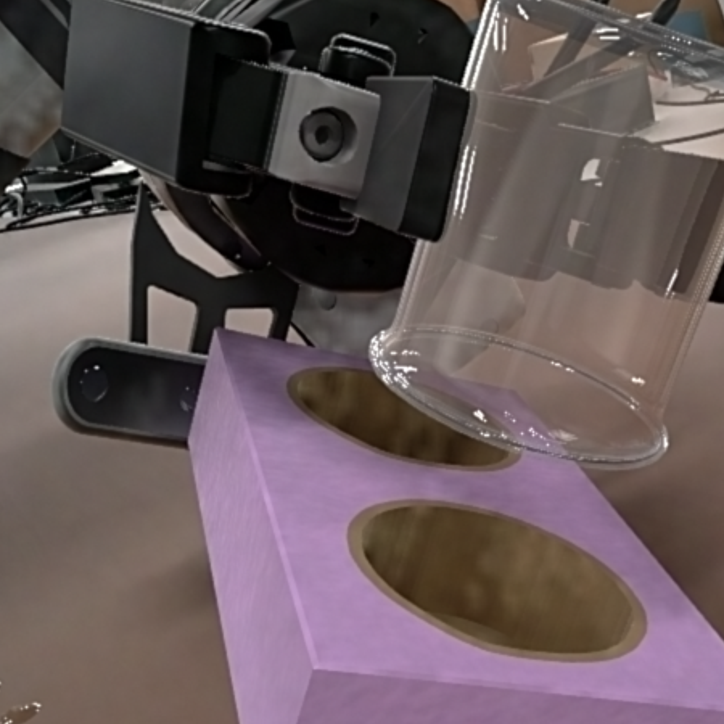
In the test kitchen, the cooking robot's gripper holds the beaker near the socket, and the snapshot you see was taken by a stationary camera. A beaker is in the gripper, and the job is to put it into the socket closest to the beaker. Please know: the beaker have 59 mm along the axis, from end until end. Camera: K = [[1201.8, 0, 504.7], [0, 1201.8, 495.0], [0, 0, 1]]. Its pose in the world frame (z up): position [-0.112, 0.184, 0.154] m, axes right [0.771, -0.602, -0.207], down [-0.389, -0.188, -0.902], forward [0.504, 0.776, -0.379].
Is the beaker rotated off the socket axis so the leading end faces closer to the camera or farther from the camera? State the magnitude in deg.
2.1° farther

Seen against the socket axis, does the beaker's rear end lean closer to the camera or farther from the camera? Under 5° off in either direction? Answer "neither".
neither

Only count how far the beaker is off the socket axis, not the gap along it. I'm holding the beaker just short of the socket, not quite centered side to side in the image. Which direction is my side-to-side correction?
Rightward.

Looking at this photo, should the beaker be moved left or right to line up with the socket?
It should be moved right.

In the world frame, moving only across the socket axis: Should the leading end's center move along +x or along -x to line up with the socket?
+x

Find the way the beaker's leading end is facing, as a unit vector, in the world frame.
[-0.38, 0.32, -0.87]

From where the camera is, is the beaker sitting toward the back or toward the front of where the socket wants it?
front

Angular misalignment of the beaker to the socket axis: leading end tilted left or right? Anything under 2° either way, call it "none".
none

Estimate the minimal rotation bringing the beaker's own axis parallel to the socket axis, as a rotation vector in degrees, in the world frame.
[-1, 1, 1]
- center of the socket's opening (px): (498, 574)
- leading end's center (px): (517, 399)
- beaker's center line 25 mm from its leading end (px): (569, 250)
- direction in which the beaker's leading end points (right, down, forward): [-0.31, 0.87, 0.39]
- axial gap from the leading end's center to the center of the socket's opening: 34.1 mm
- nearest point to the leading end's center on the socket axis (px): (561, 398)
